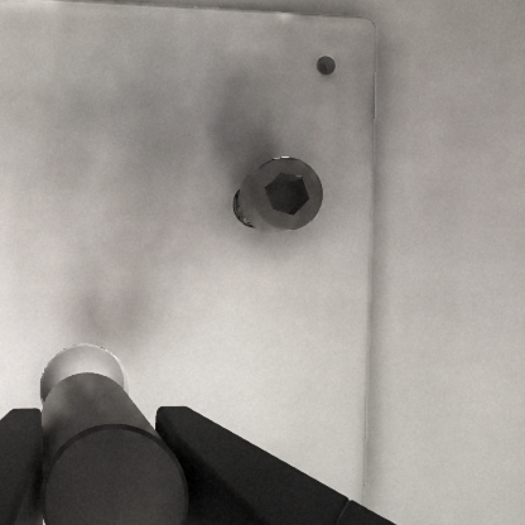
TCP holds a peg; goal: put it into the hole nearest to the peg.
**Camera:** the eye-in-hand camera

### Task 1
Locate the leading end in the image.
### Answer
(87, 419)
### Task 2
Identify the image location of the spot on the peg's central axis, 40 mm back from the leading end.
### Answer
(107, 478)
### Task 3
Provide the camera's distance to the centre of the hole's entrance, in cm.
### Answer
15.2 cm
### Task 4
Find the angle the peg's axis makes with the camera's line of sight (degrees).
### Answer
10 degrees
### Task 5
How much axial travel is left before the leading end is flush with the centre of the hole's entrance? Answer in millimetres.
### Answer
Unclear when looking along the axis: probably 4 to 21 mm. A look from the side would settle it.
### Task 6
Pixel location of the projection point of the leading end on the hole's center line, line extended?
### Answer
(91, 401)
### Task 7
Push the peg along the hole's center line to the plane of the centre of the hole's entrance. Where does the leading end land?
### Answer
(81, 404)
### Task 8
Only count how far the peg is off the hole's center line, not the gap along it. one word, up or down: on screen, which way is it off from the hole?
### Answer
down
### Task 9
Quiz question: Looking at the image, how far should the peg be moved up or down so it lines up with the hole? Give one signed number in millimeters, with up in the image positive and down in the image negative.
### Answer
+3.0 mm
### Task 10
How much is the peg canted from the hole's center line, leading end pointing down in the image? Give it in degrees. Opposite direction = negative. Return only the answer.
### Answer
0
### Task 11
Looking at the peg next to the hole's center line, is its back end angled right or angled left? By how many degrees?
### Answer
left, 1 degree
